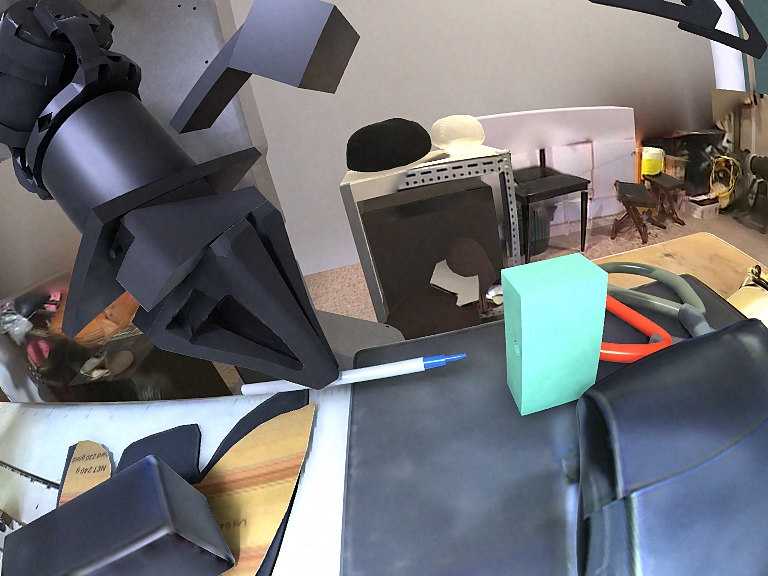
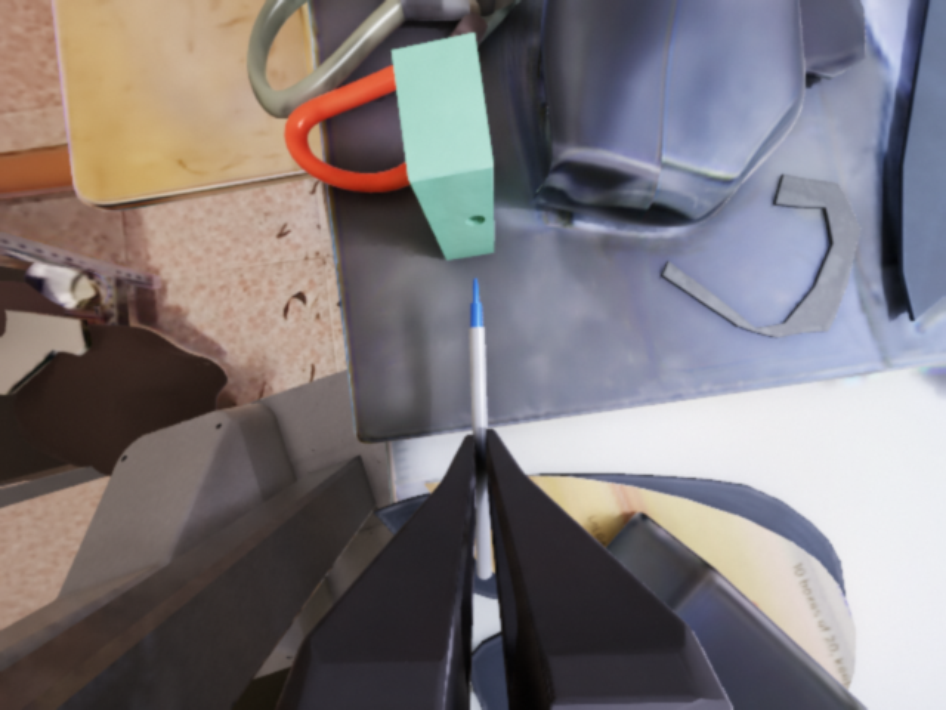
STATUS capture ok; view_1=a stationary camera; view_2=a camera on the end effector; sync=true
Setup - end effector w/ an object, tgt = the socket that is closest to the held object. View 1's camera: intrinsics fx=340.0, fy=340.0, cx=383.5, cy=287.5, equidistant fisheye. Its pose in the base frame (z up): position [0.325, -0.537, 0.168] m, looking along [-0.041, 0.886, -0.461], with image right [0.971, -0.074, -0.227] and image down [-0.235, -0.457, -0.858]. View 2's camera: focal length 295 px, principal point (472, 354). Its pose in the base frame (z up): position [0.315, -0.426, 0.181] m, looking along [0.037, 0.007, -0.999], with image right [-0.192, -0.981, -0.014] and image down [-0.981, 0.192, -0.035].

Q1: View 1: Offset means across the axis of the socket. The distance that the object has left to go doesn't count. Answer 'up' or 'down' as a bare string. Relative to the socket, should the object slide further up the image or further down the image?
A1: down
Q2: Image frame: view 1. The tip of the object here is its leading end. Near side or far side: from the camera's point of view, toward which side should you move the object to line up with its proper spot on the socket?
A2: Near side
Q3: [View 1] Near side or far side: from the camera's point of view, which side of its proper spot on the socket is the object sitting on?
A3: Far side
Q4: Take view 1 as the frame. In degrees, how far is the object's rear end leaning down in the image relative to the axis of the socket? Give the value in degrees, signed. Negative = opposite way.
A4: -1
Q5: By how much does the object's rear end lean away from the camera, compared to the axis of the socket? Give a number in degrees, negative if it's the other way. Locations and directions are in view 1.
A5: 8
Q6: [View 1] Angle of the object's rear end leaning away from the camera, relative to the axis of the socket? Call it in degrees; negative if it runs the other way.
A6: 8
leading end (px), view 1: (466, 355)
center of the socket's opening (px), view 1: (516, 348)
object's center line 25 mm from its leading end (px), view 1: (408, 366)
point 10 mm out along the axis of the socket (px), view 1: (494, 353)
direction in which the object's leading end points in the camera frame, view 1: [0.95, -0.22, -0.22]
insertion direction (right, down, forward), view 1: [0.97, -0.21, -0.09]
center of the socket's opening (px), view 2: (475, 220)
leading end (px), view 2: (475, 278)
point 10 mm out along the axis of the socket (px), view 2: (479, 247)
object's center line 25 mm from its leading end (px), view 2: (477, 346)
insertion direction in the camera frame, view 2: [-0.14, -0.99, 0.04]
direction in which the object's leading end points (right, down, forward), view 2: [-0.03, -1.00, -0.04]
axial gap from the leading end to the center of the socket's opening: 21.5 mm
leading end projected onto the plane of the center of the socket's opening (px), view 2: (467, 221)
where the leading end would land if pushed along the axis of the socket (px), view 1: (514, 343)
